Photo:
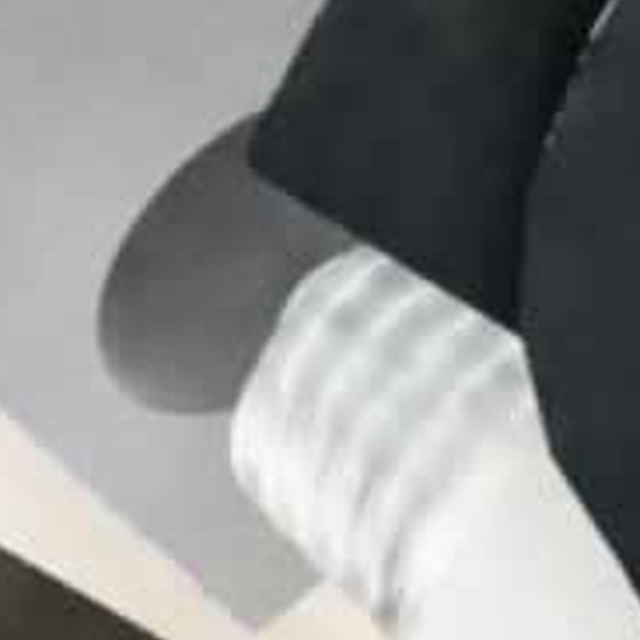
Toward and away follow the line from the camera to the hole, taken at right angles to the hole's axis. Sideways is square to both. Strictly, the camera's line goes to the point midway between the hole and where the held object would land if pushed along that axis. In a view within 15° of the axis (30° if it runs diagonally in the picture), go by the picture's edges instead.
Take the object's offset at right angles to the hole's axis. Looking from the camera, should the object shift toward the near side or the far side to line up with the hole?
Near side
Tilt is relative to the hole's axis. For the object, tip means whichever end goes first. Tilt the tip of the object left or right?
Right
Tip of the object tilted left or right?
Left
